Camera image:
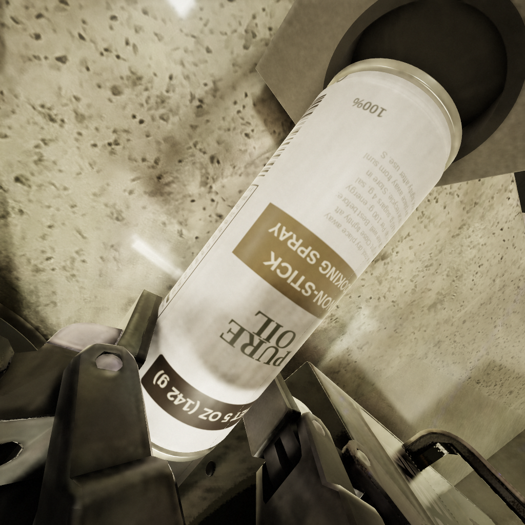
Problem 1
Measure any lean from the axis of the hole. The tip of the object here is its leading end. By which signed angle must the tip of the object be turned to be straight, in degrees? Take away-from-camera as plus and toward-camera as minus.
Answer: +15°
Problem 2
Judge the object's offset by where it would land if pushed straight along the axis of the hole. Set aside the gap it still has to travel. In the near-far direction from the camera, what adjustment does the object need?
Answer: Move it nearer the camera.
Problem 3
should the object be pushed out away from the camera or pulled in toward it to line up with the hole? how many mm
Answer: pulled in toward the camera, 3.9 mm
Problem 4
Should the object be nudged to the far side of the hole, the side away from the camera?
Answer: No
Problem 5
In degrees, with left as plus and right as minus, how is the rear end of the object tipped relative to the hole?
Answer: +5°
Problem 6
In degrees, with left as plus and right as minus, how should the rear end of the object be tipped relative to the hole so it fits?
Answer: -5°
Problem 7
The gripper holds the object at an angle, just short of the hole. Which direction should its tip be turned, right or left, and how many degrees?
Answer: Left, 5 degrees
